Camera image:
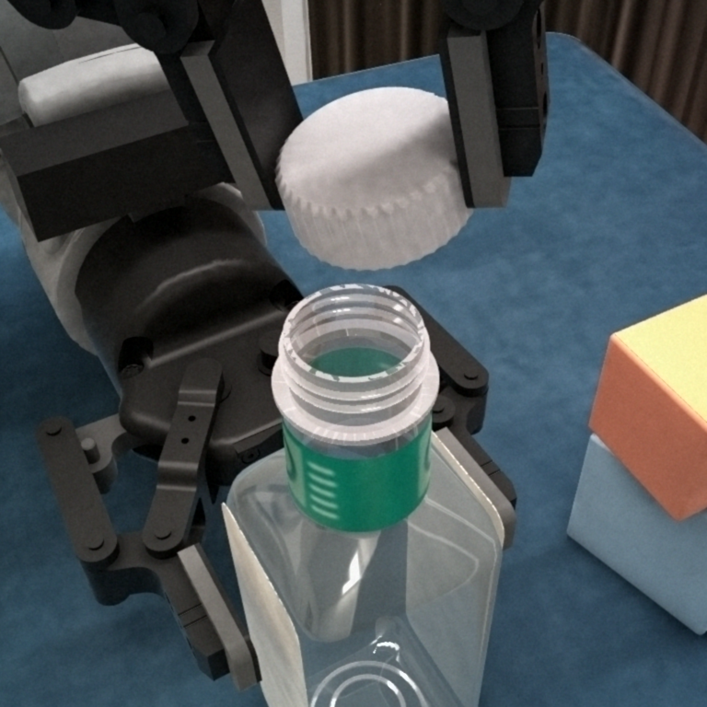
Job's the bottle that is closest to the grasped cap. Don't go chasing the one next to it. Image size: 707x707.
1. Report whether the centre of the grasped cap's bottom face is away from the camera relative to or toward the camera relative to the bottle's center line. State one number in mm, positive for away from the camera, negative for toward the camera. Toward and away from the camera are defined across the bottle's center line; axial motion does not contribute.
4.5
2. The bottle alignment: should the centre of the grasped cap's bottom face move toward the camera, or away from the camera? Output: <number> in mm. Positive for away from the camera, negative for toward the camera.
-4.5
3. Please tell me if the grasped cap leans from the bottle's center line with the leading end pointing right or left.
right
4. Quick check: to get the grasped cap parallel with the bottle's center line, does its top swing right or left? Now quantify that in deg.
right, 12.1°
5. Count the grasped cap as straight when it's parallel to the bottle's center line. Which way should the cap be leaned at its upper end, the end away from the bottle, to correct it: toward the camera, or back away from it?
Back away from it
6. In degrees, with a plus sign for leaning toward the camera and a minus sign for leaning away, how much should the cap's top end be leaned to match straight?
-5.7°
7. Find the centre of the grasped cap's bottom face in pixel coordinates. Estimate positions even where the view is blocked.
[384, 201]
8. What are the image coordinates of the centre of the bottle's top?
[353, 330]
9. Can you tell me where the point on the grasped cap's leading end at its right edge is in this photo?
[480, 184]
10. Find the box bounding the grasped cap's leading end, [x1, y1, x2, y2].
[293, 138, 480, 271]
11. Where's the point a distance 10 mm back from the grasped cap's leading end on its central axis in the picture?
[373, 161]
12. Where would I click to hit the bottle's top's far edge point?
[353, 283]
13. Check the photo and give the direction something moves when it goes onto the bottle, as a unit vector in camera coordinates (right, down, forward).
[0.02, 0.70, 0.71]
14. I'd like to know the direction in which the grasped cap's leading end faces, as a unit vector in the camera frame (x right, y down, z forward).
[0.23, 0.61, 0.76]
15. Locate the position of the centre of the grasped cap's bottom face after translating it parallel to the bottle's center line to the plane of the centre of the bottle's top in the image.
[384, 315]
